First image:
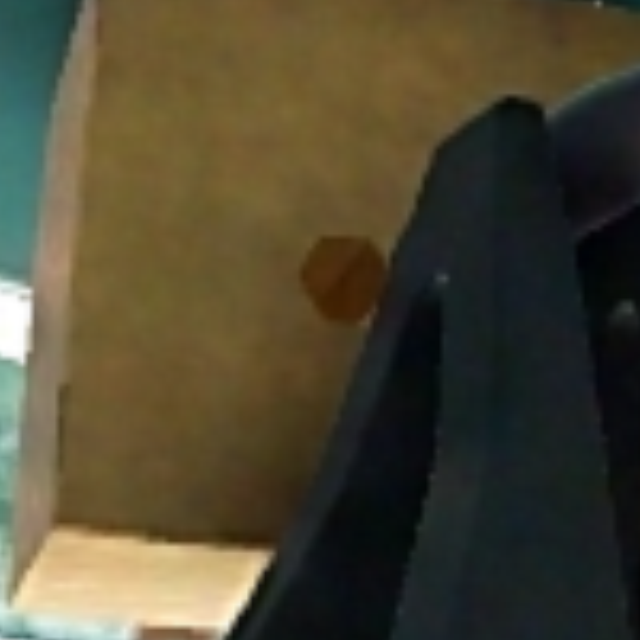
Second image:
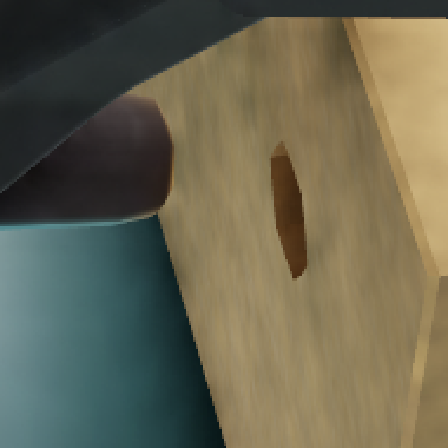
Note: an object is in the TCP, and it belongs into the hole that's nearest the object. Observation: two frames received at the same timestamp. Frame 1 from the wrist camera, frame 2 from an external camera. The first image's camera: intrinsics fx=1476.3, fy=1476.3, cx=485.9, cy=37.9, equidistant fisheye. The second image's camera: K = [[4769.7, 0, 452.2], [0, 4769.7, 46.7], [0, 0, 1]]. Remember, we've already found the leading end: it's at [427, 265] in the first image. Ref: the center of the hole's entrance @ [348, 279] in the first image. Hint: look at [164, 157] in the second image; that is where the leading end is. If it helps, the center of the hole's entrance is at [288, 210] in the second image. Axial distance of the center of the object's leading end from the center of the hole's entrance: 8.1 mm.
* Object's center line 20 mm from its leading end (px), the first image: [510, 211]
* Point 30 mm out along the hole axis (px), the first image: [448, 157]
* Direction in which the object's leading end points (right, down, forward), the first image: [-0.41, 0.38, 0.83]
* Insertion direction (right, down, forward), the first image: [-0.38, 0.50, 0.78]
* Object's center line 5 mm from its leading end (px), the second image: [99, 159]
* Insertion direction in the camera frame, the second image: [0.96, -0.14, 0.25]
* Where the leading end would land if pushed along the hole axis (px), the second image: [269, 141]
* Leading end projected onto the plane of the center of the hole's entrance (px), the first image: [401, 293]

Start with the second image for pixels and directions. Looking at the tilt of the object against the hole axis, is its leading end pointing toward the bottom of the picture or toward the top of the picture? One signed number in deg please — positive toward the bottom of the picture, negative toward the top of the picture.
6

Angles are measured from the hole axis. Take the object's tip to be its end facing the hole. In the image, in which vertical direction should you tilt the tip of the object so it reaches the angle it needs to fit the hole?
Up

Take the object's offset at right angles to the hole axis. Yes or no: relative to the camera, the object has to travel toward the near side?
Yes

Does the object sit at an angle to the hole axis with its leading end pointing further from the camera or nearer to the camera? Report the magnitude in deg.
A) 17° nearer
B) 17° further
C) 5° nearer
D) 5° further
D

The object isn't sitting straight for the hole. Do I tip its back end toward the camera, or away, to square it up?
Away

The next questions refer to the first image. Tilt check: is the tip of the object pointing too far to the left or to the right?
left
